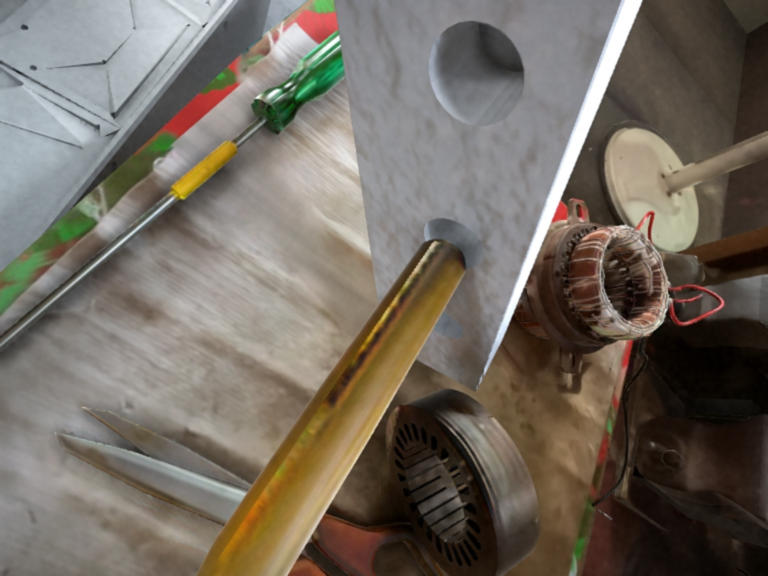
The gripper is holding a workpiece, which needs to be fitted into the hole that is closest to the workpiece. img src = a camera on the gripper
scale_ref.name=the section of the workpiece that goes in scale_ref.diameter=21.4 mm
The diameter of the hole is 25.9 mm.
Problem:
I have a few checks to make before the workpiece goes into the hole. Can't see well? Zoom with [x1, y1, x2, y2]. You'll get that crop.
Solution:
[300, 170, 570, 440]
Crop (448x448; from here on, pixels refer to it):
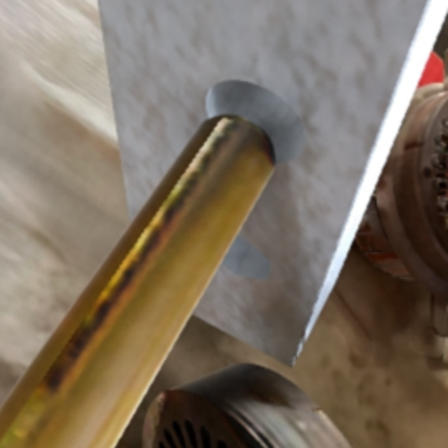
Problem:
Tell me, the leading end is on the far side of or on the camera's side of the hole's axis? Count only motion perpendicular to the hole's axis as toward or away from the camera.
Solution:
far side
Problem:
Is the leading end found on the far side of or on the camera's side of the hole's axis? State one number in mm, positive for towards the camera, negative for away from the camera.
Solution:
-5
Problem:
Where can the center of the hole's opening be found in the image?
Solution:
(253, 123)
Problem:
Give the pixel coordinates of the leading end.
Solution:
(242, 140)
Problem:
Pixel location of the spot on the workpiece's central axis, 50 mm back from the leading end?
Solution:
(130, 304)
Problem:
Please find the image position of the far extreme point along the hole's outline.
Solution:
(236, 149)
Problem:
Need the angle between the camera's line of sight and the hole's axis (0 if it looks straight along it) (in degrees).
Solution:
52.8°
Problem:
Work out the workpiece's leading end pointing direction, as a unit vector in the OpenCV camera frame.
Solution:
[0.53, -0.72, 0.44]
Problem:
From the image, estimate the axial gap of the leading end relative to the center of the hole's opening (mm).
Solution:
2 mm
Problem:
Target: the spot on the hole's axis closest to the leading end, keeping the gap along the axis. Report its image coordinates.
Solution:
(249, 129)
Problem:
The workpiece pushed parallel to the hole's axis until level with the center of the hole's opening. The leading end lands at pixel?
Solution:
(246, 133)
